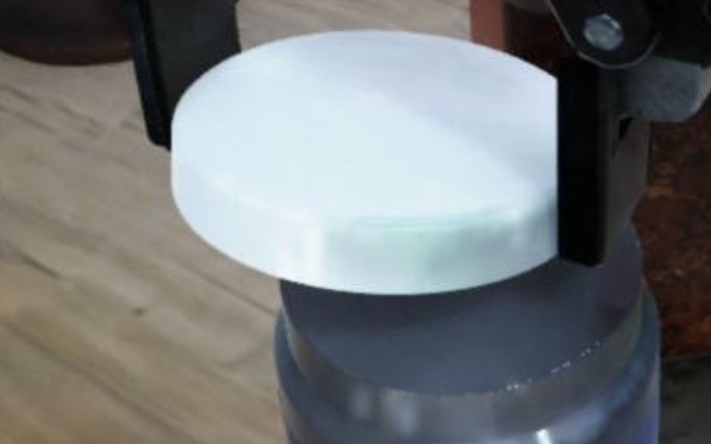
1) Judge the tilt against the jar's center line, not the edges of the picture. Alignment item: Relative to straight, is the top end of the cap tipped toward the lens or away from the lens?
The top end is tipped 11° away from the lens.

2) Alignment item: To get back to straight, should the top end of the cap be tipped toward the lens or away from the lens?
The top end should be tipped 11° toward the lens.

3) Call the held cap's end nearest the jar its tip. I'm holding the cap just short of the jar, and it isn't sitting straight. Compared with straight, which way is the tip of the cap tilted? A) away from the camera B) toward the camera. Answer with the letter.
B

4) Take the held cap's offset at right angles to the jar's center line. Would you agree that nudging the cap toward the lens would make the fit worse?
No

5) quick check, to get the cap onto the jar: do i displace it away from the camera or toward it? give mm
toward the camera, 3.4 mm

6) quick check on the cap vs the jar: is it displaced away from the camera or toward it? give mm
away from the camera, 3.4 mm

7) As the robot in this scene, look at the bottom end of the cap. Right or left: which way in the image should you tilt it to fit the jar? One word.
right

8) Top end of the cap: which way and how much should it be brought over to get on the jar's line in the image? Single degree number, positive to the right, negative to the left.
-6°

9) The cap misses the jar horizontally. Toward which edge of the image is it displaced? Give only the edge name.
left

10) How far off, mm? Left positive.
11.2 mm

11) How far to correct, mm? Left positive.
-11.2 mm
